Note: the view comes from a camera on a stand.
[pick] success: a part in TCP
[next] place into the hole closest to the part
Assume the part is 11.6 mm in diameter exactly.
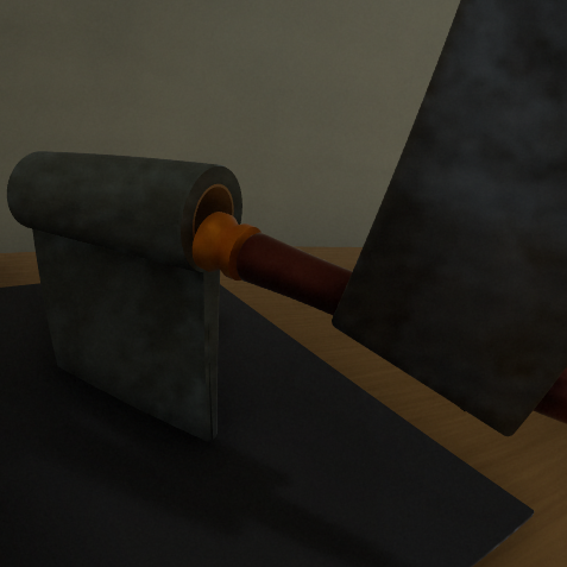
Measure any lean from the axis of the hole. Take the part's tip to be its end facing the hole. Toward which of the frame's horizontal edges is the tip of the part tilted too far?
Toward the top edge

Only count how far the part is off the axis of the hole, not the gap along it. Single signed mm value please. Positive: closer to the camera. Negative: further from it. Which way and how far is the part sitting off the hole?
3.3

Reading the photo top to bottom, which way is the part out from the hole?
Toward the bottom

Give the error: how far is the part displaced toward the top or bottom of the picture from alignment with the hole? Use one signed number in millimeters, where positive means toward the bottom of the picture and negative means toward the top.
+4.0 mm

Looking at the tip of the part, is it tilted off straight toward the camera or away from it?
Away
